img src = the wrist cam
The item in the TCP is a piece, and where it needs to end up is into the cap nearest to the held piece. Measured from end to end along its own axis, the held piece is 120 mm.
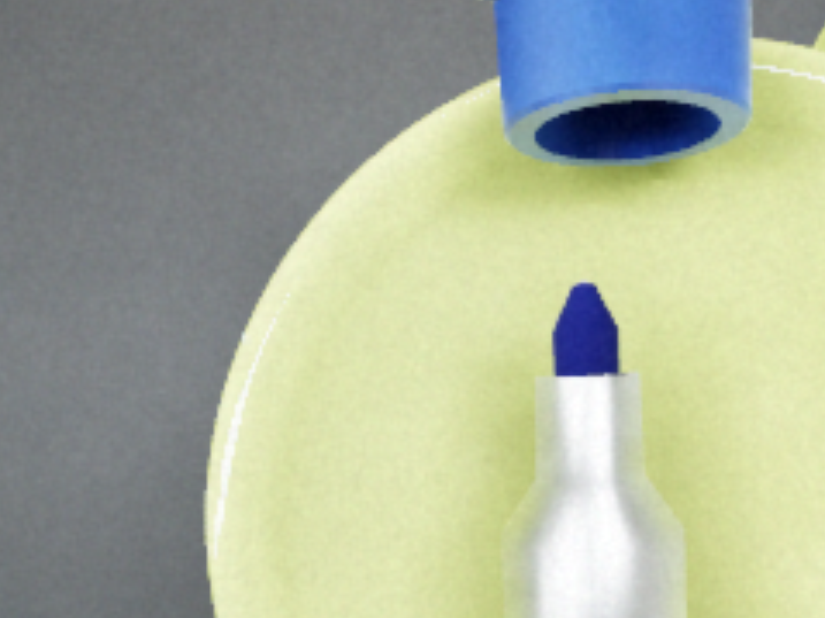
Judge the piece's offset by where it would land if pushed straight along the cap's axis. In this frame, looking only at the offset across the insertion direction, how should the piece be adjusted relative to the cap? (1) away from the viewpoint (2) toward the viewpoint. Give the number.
1
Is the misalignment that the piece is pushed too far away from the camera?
No
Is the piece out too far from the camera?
No
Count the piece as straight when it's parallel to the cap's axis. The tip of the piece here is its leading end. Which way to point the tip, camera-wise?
Away from the camera.
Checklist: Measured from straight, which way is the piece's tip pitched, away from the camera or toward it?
The tip is pitched 5° toward the camera.
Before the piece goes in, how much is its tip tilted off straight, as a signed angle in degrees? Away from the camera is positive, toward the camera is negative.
-5°
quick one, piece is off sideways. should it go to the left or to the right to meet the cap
to the right
